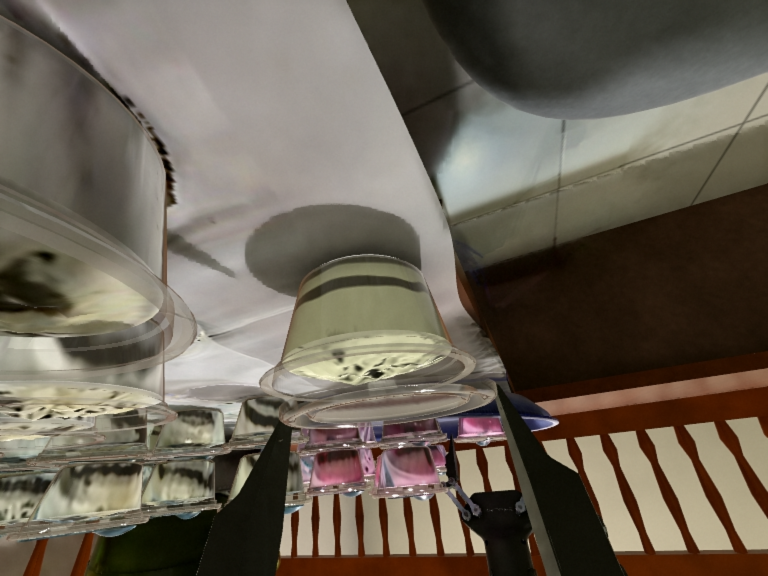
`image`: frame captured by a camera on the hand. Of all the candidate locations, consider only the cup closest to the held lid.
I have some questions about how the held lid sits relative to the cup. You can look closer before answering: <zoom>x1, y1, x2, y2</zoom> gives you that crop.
<zoom>120, 146, 550, 576</zoom>
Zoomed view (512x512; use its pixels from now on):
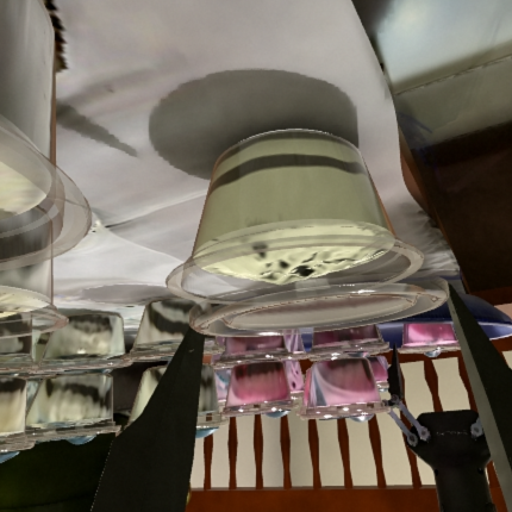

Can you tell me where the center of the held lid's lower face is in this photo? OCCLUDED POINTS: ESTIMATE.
(320, 304)

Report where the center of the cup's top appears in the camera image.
(298, 281)

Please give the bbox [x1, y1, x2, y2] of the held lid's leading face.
[189, 271, 447, 325]

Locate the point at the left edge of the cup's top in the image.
(171, 294)

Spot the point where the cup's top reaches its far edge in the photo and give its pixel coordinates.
(302, 301)

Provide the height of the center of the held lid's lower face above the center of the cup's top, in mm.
6.9 mm

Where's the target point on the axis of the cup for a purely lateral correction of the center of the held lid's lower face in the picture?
(300, 304)

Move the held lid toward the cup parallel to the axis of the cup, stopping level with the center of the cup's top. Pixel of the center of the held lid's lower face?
(317, 282)

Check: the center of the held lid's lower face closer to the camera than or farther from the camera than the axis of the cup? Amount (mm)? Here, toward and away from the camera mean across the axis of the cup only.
Farther, 5.5 mm

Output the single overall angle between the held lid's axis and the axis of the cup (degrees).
1 degree
